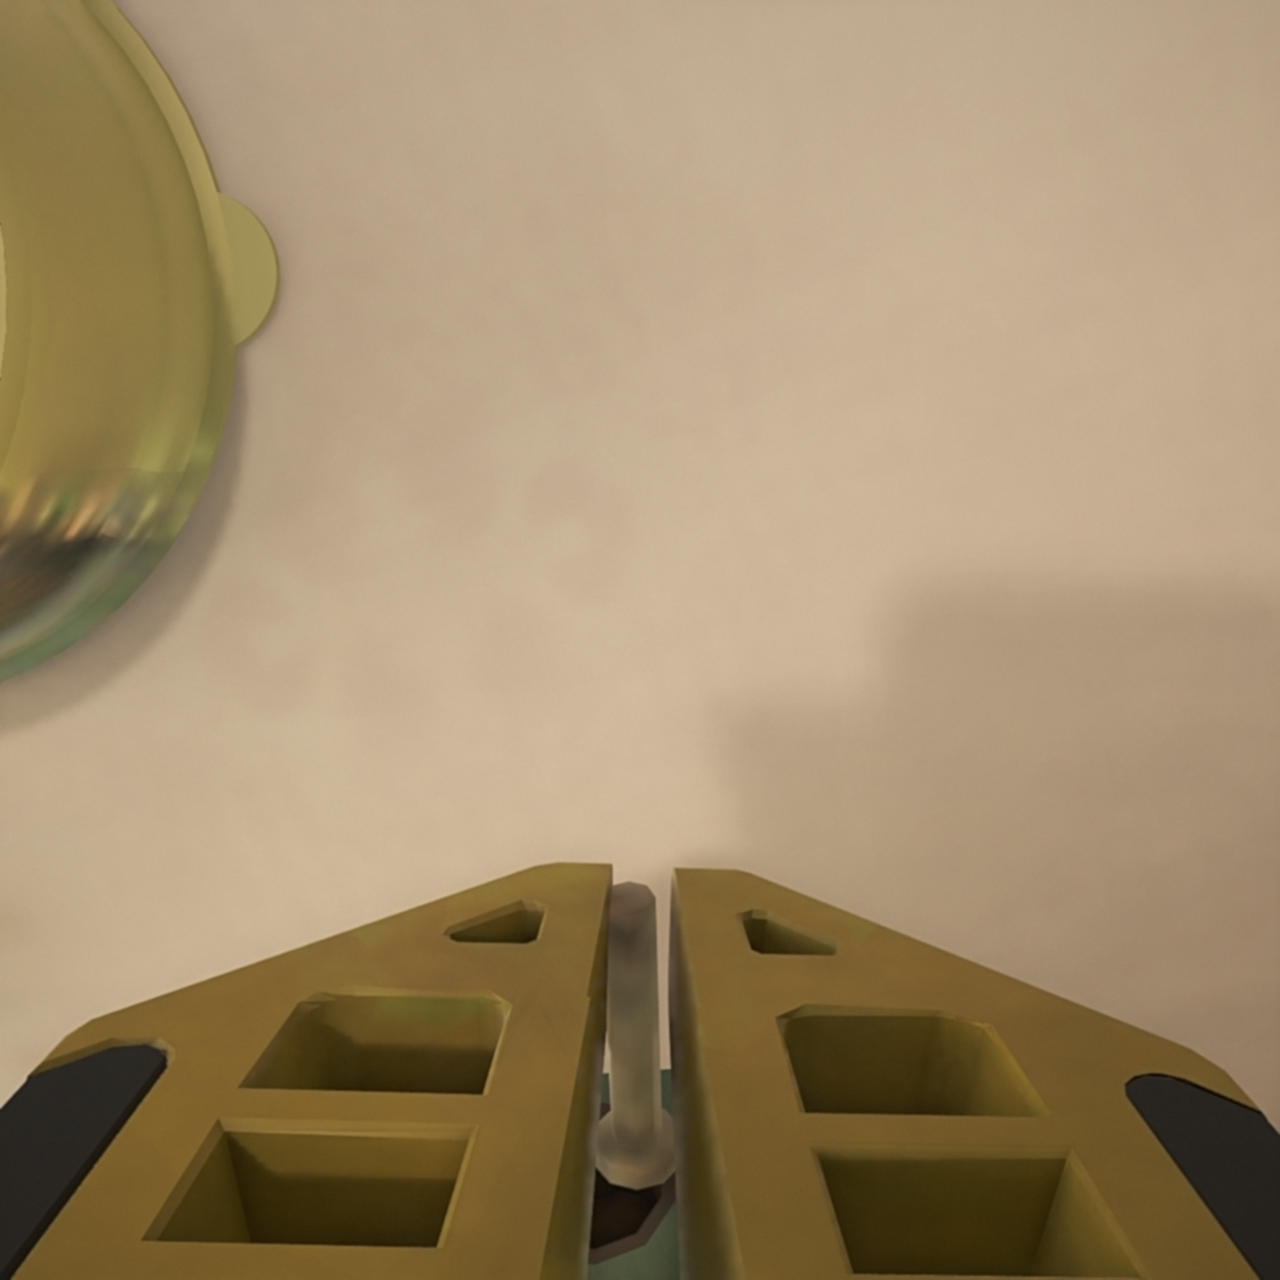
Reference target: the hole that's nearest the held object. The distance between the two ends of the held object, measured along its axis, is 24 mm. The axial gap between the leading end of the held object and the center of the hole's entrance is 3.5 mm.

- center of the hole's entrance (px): (595, 1179)
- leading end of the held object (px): (637, 1156)
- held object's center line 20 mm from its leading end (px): (630, 943)
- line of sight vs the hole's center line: 26°
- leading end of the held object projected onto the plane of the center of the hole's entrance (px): (643, 1176)
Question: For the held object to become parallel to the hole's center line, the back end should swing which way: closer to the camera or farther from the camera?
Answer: closer
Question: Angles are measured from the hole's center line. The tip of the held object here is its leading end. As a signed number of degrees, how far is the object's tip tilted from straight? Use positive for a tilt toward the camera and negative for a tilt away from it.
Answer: +17°
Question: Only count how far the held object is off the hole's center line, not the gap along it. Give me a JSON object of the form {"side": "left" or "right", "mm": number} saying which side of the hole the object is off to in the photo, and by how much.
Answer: {"side": "right", "mm": 3.6}
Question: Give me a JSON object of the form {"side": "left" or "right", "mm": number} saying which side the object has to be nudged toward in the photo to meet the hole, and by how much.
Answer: {"side": "left", "mm": 3.6}
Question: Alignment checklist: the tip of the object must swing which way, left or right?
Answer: right
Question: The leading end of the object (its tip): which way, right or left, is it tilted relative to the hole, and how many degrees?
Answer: Left, 11°
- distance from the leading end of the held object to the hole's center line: 3.8 mm
